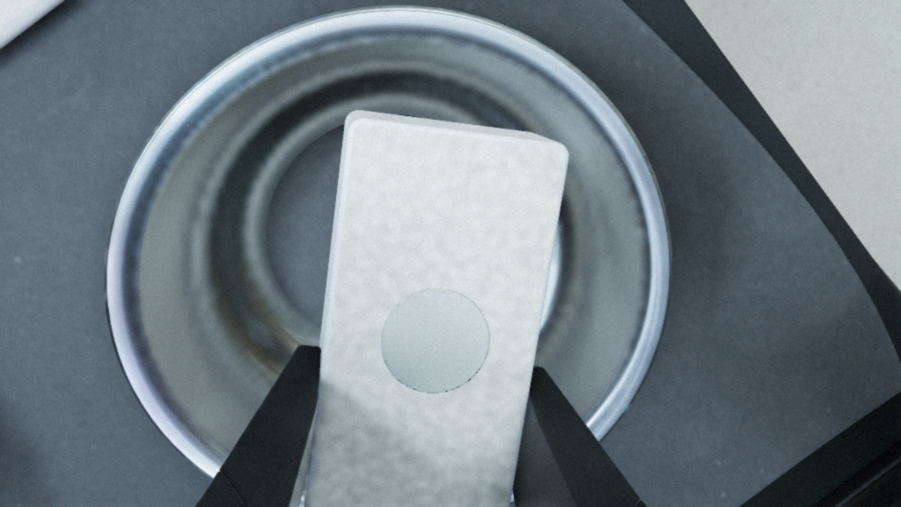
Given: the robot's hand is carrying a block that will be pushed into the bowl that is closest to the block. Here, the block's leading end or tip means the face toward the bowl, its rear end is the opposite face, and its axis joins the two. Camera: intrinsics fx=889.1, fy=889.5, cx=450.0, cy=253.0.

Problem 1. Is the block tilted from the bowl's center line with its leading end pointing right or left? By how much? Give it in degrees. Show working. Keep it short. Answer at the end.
Leading end at (420, 306)
20 mm back along its center line: (432, 340)
If it were straight, that would be at (428, 351)
The difference has a component of 5.6 px right
At about 5.95 px/mm, that's 5.6 / 5.95 = 0.9 mm
Its rear end leans asin(0.9 / 20) = 3° that way, so its leading end points left
Final answer: 3° left

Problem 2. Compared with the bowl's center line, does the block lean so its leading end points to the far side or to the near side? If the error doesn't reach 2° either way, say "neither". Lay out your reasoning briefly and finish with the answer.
Leading end at (420, 306)
20 mm back along its center line: (432, 340)
If it were straight, that would be at (428, 351)
The difference has a component of 10.3 px to the near side
At about 5.42 px/mm, that's 10.3 / 5.42 = 1.9 mm
Its rear end leans asin(1.9 / 20) = 5° that way, so its leading end points to the far side
Final answer: far side

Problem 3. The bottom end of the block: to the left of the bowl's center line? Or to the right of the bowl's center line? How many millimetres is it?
3.9 mm right

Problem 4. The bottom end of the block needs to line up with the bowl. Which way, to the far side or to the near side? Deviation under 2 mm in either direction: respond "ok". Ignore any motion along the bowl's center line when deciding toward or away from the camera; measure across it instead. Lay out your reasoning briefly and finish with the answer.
Leading end at (420, 306), bowl at (400, 299)
Gap along the axis ≈ 34.0 mm
Pushed straight in, it lands at (409, 249)
Its miss has a component of 48.1 px to the near side
Scale that way ≈ 4.12 px/mm
Offset = 48.1 / 4.12 = 11.7 mm
Final answer: far side

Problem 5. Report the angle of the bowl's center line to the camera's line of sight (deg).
22
